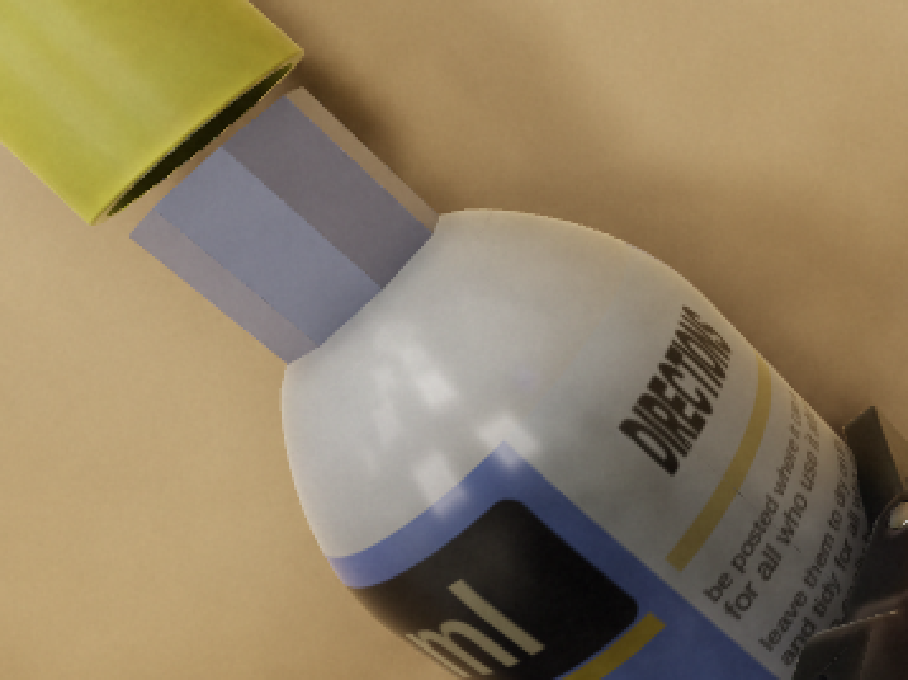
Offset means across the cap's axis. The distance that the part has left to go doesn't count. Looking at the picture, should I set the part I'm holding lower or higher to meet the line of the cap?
higher

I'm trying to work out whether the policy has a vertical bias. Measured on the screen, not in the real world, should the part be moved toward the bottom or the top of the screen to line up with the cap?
Top
